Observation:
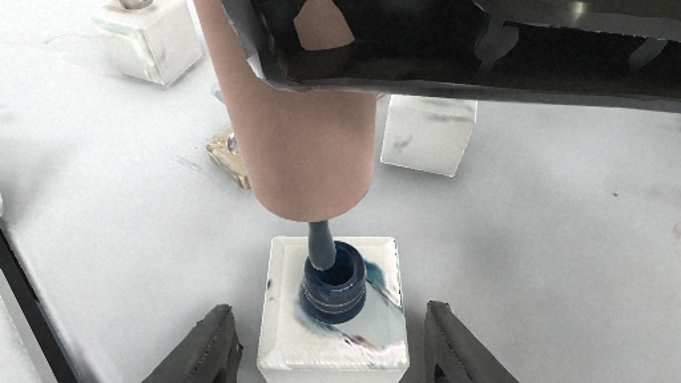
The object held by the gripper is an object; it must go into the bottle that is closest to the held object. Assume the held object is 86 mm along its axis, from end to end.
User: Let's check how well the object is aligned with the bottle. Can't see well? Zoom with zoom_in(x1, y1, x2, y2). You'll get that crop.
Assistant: zoom_in(270, 140, 430, 300)
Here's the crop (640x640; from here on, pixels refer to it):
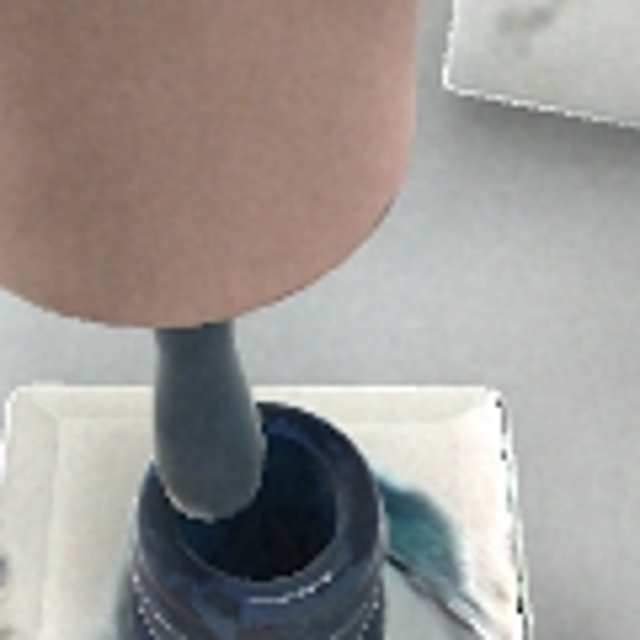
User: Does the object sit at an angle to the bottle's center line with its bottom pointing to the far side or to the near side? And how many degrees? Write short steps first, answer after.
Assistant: If it were straight, the object would be seen about 27° from end-on
It's seen about 27° from end-on
Its back end leans 27 - 27 = 0°
=> 0 degrees
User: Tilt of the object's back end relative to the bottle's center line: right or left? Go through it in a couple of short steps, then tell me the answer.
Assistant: Bottom at (213, 486)
20 mm back along its center line: (179, 221)
If it were straight, that would be at (204, 220)
The difference has a component of 24.9 px left
At about 29.17 px/mm, that's 24.9 / 29.17 = 0.9 mm
Its back end leans asin(0.9 / 20) = 3° that way, so its bottom points right
=> Left
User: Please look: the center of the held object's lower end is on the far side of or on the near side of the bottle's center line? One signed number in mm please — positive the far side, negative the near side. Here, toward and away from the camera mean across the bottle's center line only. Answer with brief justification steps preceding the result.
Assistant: Bottom at (213, 486), bottle at (258, 498)
Gap along the axis ≈ 2.0 mm
Pushed straight in, it lands at (214, 505)
Its miss has a component of 6.9 px to the near side
Scale that way ≈ 19.67 px/mm
Offset = 6.9 / 19.67 = 0.4 mm
=> -0.4
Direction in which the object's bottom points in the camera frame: [0.02, 0.61, 0.79]
